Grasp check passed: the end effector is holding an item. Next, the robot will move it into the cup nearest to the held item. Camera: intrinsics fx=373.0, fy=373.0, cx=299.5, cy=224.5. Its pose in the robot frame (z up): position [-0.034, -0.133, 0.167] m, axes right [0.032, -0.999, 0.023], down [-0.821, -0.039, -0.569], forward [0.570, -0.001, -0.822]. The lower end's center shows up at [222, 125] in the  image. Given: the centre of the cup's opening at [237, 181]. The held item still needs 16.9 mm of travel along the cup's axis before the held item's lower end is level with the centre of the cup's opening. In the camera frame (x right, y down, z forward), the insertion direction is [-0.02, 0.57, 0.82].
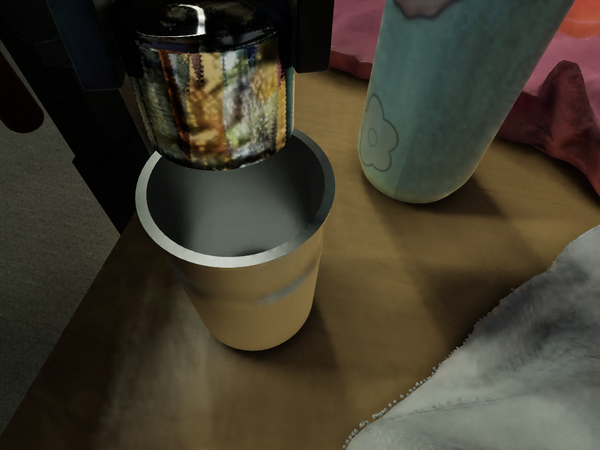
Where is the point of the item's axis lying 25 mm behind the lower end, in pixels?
[206, 25]
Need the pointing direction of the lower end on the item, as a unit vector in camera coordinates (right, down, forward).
[-0.01, 0.65, 0.76]
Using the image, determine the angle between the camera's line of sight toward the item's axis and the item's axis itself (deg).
56 degrees
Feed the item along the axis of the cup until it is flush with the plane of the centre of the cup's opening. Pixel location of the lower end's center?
[231, 169]
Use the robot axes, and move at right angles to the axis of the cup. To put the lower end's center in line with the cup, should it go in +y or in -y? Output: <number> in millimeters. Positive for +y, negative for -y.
-2.5
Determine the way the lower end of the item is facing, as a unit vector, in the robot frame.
[-0.11, -0.01, -0.99]
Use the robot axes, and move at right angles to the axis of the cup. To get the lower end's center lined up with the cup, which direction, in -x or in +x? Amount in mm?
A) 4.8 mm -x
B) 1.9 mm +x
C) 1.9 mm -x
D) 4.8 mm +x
A
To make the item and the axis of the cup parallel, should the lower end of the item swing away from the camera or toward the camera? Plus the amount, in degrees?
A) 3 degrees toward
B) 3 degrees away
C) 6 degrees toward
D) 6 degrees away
D
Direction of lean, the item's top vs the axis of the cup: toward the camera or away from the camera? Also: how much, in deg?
away, 6 degrees
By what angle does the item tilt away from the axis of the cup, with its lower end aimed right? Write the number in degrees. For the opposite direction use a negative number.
-1
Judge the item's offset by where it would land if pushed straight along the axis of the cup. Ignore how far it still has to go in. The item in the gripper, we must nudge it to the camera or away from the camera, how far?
To the camera, 5.3 mm.
